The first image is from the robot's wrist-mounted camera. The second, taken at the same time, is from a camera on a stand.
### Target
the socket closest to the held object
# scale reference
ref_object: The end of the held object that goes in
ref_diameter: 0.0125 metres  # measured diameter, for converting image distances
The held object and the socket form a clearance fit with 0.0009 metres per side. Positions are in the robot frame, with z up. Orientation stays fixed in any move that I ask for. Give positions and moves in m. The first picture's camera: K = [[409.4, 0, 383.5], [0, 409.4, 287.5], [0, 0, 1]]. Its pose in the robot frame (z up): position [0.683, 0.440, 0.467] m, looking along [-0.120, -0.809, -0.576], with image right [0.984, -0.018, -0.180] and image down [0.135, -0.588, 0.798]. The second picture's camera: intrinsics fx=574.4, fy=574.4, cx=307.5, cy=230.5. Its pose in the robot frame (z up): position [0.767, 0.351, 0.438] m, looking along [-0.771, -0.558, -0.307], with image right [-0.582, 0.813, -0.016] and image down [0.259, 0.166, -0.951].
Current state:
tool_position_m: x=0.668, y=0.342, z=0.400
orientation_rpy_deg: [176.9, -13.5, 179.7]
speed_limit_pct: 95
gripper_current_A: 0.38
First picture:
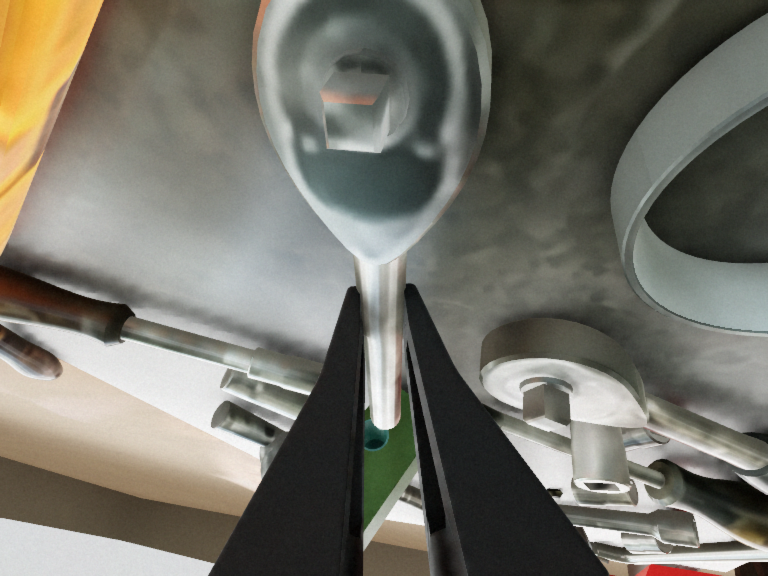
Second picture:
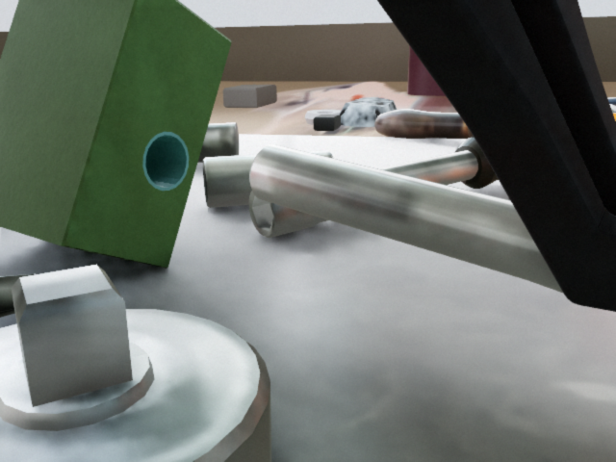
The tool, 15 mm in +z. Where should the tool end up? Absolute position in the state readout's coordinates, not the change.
x=0.668, y=0.342, z=0.415
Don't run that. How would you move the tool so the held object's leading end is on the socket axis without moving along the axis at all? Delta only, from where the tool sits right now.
x=-0.008, y=0.000, z=-0.003
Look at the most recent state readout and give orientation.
[176.9, -13.5, 179.7]
